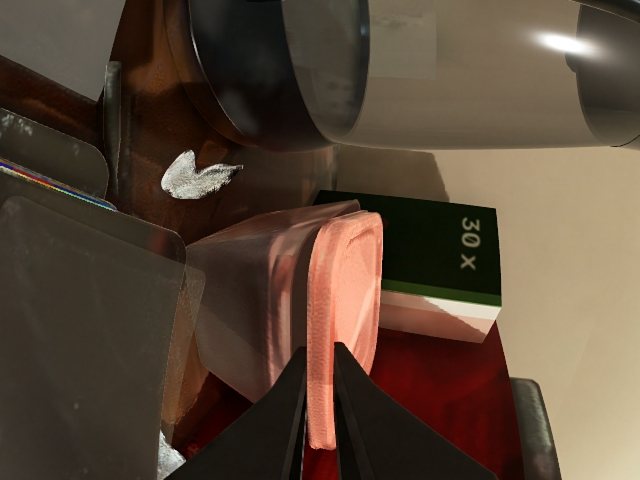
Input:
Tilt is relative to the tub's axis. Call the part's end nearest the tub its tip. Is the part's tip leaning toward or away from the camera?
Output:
It's leaning away from the camera.

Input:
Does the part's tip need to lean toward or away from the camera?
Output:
It needs to lean toward the camera.

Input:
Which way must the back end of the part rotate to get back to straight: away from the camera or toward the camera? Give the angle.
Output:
Away from the camera, 2°

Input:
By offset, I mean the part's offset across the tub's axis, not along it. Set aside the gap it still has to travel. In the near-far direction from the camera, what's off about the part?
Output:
It's too far from the camera.

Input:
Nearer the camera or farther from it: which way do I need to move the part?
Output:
Nearer the camera.

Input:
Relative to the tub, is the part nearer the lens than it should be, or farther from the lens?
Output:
Farther

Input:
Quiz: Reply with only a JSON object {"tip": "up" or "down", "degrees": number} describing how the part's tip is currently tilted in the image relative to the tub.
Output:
{"tip": "down", "degrees": 4}

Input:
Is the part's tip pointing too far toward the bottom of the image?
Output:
Yes

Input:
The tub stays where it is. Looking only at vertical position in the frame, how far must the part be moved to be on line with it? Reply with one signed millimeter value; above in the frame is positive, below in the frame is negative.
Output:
+4 mm

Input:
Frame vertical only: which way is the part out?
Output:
Toward the bottom
